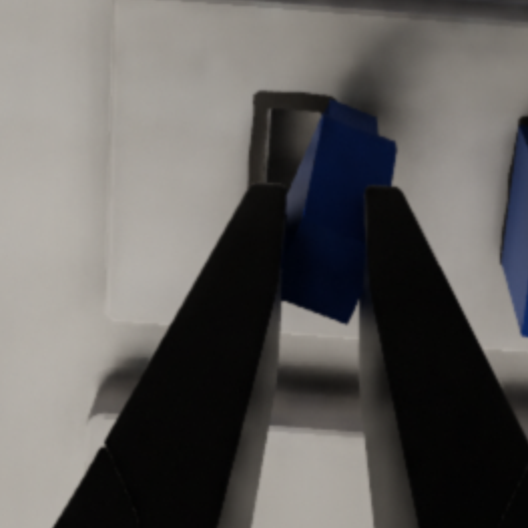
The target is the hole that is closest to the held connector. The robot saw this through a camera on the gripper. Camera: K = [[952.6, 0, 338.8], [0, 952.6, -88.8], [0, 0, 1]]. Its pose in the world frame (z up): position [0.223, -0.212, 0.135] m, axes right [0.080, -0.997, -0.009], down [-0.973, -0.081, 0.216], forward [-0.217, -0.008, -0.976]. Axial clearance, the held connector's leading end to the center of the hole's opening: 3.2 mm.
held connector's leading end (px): (327, 167)
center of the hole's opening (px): (289, 175)
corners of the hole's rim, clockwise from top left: (267, 107), (322, 111), (311, 240), (258, 236)
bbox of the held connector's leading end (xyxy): [278, 98, 377, 235]
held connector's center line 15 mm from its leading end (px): (326, 223)
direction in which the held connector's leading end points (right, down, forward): [0.00, -0.17, 0.99]
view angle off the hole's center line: 28°
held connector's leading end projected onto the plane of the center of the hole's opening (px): (328, 156)
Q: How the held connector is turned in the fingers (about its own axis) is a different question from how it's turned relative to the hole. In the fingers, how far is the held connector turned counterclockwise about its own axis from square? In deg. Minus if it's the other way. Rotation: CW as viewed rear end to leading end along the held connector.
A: -20
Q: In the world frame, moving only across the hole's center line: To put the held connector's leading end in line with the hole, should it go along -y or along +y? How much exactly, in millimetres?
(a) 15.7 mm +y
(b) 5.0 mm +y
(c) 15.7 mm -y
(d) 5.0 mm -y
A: b
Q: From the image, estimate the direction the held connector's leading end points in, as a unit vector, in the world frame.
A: [-0.05, 0.01, -1.00]
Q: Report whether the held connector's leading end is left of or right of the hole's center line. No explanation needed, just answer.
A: right
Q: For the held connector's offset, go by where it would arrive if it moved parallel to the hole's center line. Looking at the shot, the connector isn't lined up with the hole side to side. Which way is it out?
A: Right
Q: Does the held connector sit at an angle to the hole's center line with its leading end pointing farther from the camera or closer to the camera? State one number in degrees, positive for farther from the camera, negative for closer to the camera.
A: 3
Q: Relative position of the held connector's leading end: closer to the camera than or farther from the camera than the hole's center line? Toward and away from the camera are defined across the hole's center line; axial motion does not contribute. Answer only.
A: closer
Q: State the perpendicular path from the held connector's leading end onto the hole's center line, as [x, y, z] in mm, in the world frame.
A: [-3.2, 5.0, 0.0]
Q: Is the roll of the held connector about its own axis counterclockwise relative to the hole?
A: no
